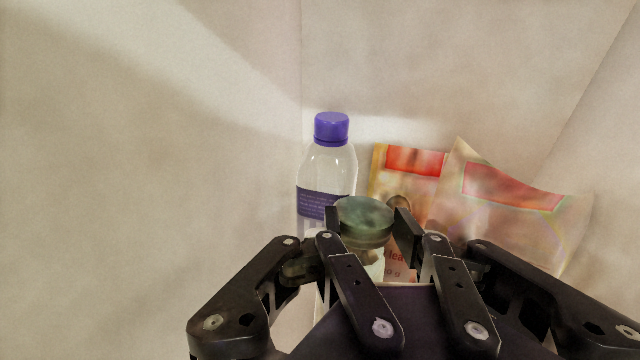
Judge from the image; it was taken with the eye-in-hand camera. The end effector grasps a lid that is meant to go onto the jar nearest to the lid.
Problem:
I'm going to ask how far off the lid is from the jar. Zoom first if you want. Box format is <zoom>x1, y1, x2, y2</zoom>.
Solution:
<zoom>310, 200, 420, 310</zoom>
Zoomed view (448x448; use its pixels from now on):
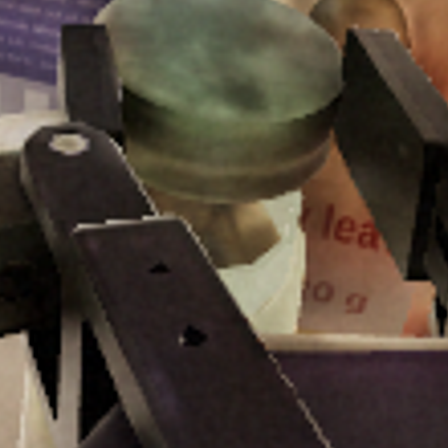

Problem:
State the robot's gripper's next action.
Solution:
Swing the lid's back end 8 degrees closer to the camera, pivoting on its lower end. Shift the lid 5.4 mm closer to the camera. Then slide it straight on.
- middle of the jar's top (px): [191, 188]
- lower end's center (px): [202, 118]
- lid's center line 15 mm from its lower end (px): [215, 46]
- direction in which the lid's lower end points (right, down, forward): [-0.07, 0.90, 0.42]
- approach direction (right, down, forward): [-0.03, 0.85, 0.53]
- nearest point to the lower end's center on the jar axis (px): [199, 139]
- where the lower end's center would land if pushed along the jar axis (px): [195, 167]
